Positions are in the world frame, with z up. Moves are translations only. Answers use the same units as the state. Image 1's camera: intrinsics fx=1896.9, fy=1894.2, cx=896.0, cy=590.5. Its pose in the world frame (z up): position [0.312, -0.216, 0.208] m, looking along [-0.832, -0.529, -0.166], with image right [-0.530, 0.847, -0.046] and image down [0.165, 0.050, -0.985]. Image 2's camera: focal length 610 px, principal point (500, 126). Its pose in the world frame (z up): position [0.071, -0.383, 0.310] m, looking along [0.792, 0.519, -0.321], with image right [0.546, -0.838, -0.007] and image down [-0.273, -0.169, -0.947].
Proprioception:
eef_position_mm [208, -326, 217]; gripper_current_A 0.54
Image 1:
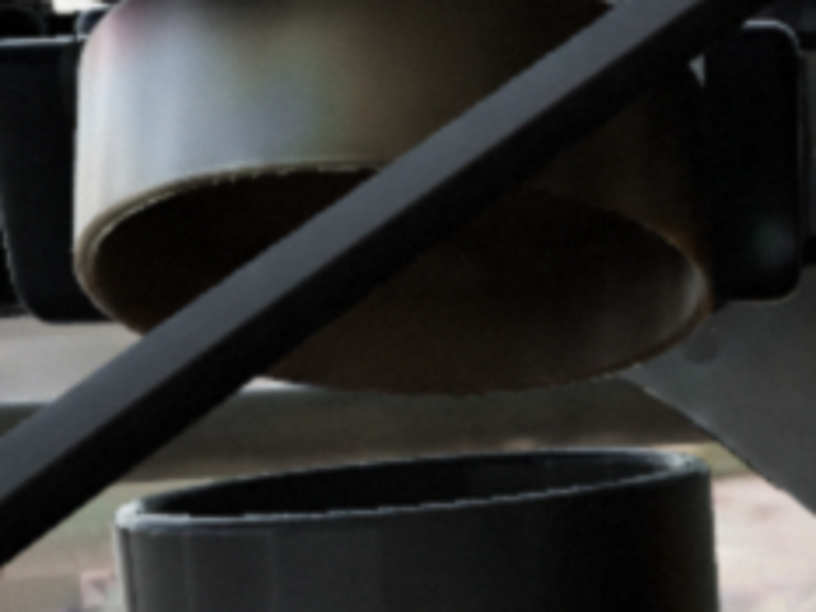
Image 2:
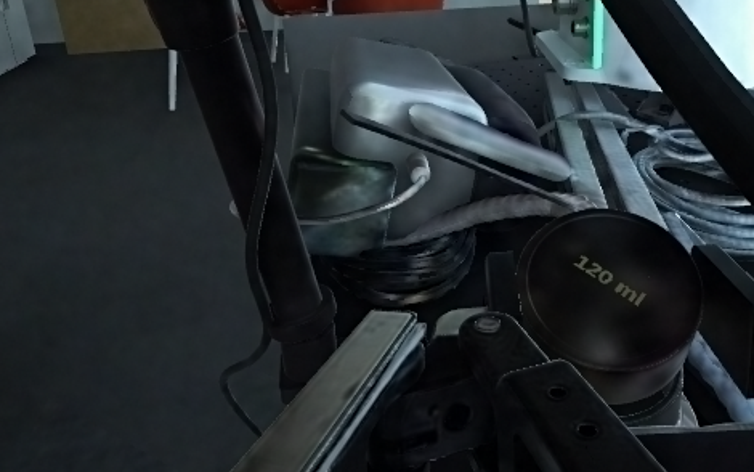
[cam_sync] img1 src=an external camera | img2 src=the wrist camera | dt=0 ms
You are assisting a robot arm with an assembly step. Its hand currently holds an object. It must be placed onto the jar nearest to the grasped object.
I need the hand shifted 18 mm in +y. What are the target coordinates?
[208, -308, 217]
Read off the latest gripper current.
0.54 A
